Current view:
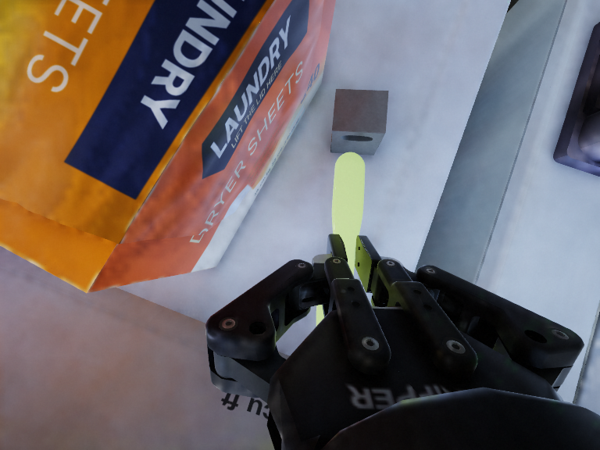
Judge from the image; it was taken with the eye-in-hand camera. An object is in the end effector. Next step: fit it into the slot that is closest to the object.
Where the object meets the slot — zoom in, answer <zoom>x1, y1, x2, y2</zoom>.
<zoom>270, 100, 420, 250</zoom>
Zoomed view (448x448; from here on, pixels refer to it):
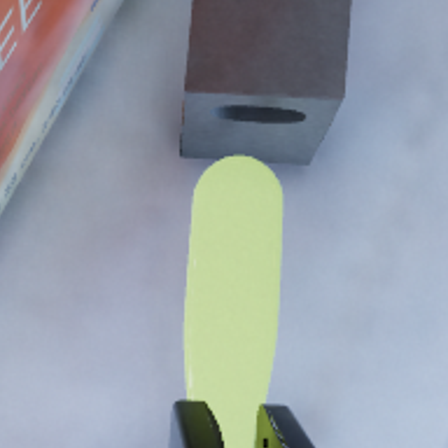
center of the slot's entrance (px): (258, 114)
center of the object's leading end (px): (241, 156)
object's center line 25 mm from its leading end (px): (233, 255)
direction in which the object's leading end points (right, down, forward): [0.10, -0.99, 0.10]
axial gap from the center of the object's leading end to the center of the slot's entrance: 10.0 mm
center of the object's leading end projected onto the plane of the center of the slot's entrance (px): (244, 117)
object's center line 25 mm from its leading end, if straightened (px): (232, 255)
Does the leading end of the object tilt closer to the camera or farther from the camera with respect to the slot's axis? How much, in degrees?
0°
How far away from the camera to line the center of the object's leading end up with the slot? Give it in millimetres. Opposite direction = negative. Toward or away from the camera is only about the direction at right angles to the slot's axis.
-1.7
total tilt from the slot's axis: 0°
